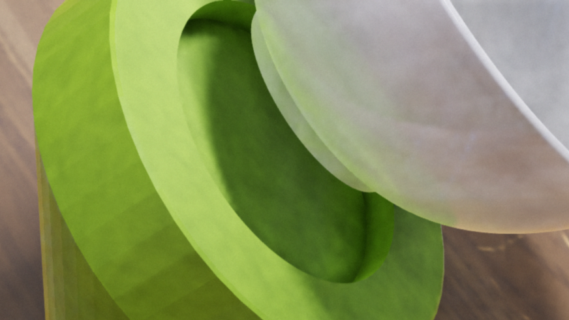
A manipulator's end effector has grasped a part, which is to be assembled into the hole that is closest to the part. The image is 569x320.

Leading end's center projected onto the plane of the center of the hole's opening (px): (308, 106)
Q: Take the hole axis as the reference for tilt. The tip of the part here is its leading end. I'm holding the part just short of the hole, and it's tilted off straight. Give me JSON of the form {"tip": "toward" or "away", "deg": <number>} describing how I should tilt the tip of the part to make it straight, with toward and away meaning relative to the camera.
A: {"tip": "away", "deg": 8}
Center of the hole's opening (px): (290, 138)
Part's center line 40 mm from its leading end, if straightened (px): (434, 26)
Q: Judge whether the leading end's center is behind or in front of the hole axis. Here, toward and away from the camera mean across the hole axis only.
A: Behind
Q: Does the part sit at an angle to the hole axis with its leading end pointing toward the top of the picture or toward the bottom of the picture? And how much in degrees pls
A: Down, 1°
